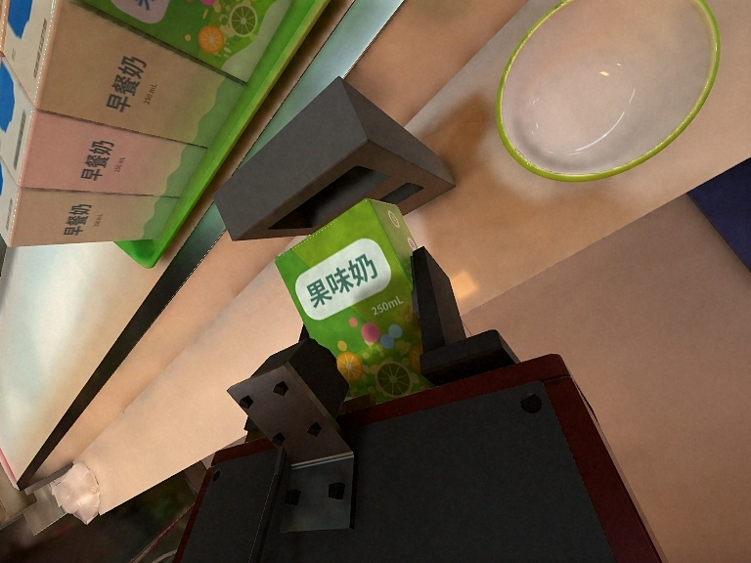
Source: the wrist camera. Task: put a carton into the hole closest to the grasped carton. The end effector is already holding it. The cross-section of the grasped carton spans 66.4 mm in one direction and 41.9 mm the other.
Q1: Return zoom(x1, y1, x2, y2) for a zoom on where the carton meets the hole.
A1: zoom(130, 140, 520, 530)
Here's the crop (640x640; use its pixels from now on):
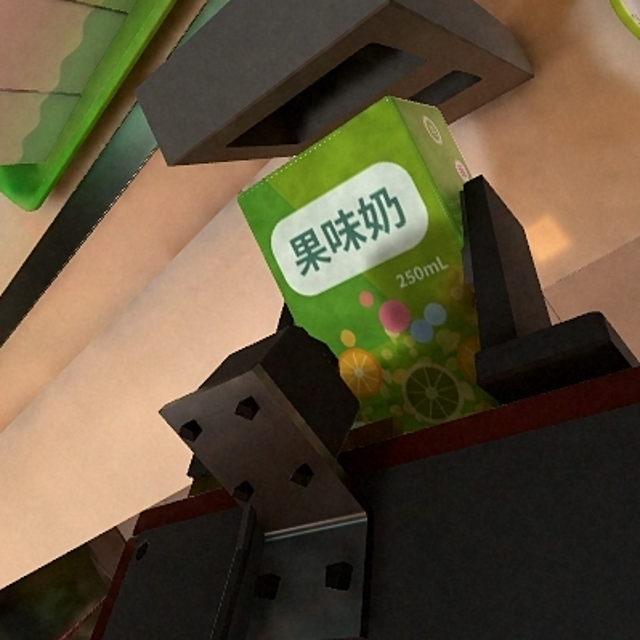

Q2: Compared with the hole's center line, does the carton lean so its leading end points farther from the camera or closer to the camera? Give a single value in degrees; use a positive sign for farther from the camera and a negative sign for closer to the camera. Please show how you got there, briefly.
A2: If it were straight, the carton would be seen about 78° from end-on
It's seen about 76° from end-on
Its rear end leans 78 - 76 = 2° closer to the camera, so its leading end points farther from the camera
Answer: 2

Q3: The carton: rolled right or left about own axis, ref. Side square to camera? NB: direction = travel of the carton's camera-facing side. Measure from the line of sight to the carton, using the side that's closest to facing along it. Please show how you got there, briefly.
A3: Across its leading end, its midline runs from [273, 191] to [415, 99]
Square to the camera, that would run from [252, 190] to [423, 109]
So it's rolled about 28° left
Answer: Left

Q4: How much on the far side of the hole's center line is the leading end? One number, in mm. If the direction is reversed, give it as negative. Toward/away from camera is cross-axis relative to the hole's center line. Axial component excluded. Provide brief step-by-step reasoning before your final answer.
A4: Leading end at [338, 149], hole at [328, 103]
Gap along the axis ≈ 17.3 mm
Pushed straight in, it lands at [317, 103]
Its miss has a component of 4.1 px closer to the camera
Scale that way ≈ 0.91 px/mm
Offset = 4.1 / 0.91 = 4.5 mm
Answer: -4.5

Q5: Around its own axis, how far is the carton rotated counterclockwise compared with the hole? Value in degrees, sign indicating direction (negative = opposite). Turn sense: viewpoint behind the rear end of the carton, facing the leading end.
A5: -3
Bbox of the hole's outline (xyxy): [222, 40, 430, 148]
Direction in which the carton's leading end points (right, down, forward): [-0.44, -0.90, 0.03]
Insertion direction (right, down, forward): [-0.41, -0.91, 0.00]
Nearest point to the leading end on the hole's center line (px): [348, 147]
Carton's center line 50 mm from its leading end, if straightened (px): [398, 282]
